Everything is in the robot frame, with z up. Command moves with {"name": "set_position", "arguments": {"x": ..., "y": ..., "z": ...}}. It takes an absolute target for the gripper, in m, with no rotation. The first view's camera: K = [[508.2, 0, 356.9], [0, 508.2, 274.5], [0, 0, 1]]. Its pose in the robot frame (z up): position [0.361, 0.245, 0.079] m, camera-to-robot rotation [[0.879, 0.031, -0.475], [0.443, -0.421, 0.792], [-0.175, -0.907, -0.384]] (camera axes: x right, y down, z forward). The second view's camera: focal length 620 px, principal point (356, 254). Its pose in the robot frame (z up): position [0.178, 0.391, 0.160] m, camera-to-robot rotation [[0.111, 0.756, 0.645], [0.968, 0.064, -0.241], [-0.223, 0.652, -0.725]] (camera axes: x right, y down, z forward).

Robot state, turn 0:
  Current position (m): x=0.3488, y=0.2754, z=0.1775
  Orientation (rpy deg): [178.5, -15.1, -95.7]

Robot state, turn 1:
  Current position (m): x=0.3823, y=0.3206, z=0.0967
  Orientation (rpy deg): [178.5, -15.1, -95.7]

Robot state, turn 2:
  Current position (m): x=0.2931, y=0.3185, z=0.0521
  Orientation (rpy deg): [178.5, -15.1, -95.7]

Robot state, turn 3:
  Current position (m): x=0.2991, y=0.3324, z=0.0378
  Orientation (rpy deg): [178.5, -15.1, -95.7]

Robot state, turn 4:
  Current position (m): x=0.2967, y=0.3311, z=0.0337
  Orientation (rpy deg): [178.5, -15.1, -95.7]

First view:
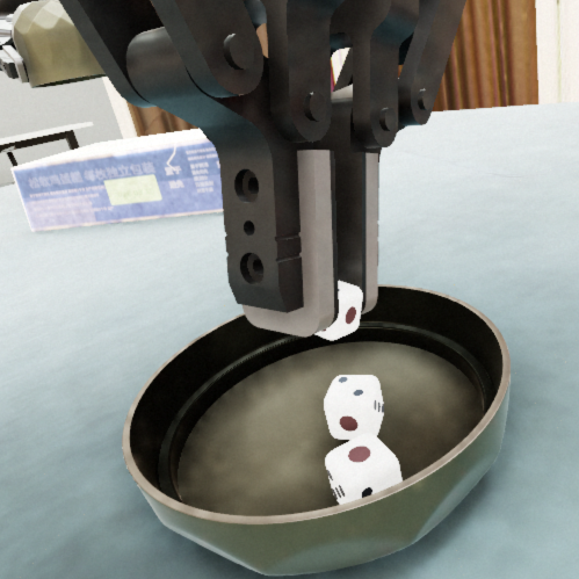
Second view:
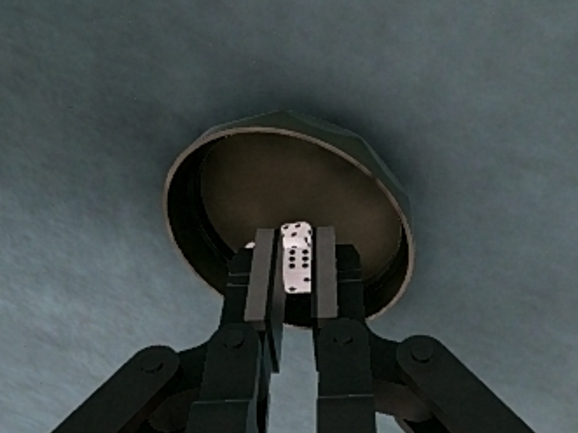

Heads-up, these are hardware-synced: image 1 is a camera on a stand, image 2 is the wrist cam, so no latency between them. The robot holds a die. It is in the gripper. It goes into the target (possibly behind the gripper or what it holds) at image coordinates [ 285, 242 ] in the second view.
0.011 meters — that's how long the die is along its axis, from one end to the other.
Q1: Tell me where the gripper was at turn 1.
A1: x=0.3823, y=0.3206, z=0.0967

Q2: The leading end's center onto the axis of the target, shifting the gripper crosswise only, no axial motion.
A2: {"name": "set_position", "arguments": {"x": 0.2961, "y": 0.3246, "z": 0.0337}}
